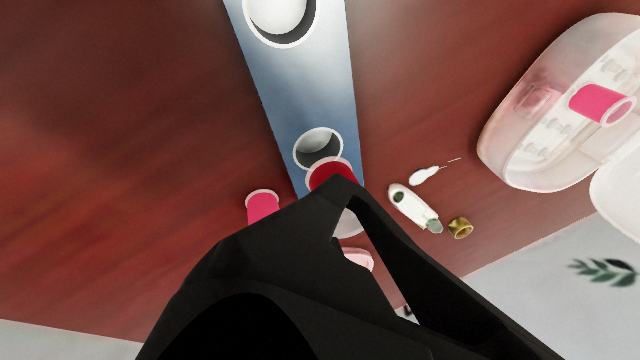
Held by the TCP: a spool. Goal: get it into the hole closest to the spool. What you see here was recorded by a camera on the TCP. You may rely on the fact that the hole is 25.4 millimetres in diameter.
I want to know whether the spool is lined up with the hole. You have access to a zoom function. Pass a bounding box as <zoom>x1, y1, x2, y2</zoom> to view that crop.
<zoom>270, 90, 430, 250</zoom>
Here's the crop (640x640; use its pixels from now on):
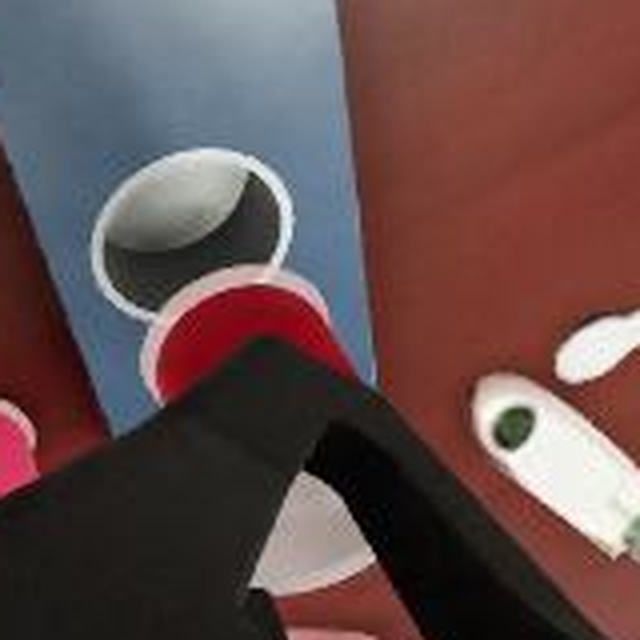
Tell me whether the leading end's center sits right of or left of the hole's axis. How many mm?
0.6 mm left
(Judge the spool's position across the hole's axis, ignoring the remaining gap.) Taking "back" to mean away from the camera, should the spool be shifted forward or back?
back
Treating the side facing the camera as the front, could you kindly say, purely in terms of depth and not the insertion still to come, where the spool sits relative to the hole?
In front of it
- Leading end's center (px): [234, 342]
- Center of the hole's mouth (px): [193, 242]
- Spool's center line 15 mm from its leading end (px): [275, 432]
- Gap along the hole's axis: 25.2 mm
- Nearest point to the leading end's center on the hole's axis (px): [249, 361]
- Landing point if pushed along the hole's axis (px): [179, 222]
